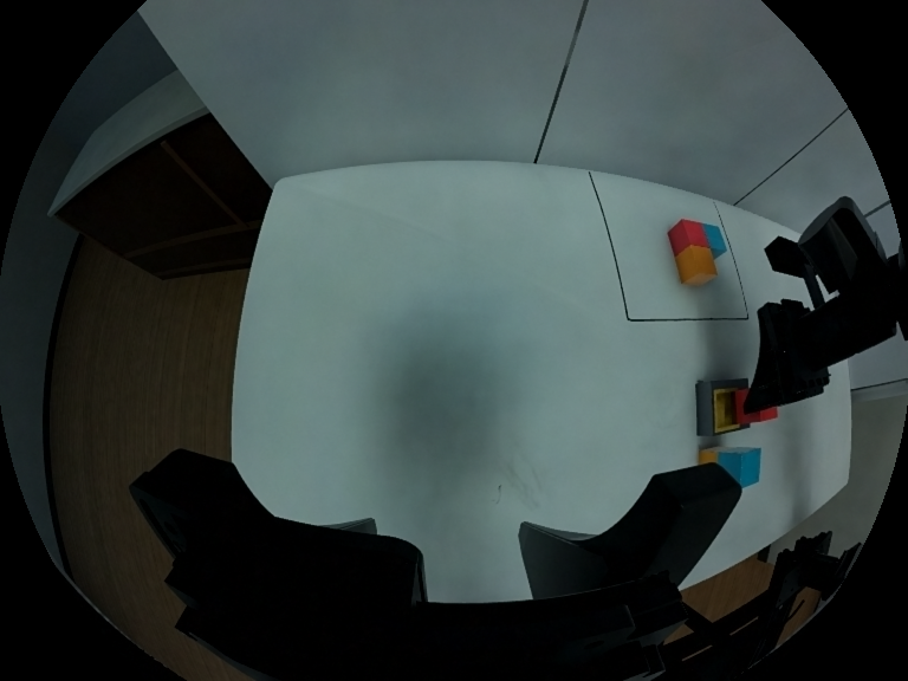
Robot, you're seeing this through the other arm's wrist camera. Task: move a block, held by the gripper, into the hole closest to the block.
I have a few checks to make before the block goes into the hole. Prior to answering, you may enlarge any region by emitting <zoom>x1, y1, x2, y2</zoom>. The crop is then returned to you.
<zoom>700, 360, 820, 480</zoom>
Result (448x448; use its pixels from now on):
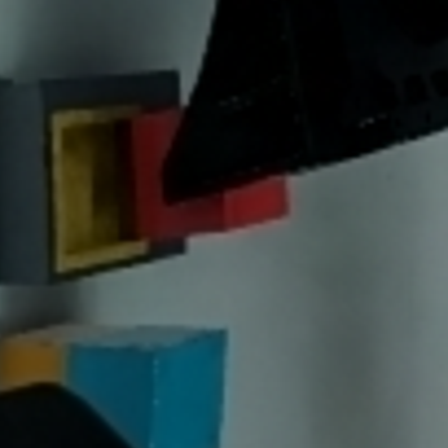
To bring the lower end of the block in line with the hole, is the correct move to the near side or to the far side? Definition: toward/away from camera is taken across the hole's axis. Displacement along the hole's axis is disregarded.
near side
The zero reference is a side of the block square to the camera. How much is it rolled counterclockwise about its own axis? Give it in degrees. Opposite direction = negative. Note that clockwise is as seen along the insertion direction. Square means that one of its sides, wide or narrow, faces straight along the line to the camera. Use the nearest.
0.3
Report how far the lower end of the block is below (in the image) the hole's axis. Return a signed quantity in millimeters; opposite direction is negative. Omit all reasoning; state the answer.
-2
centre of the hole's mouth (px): (102, 185)
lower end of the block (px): (169, 173)
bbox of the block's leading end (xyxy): [130, 110, 204, 241]
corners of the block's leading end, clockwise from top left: (130, 118), (196, 110), (204, 226), (138, 241)
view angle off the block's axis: 51.0 degrees
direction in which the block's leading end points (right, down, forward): [0.02, 0.26, 0.96]
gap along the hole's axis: 15 mm
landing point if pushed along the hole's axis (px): (138, 176)
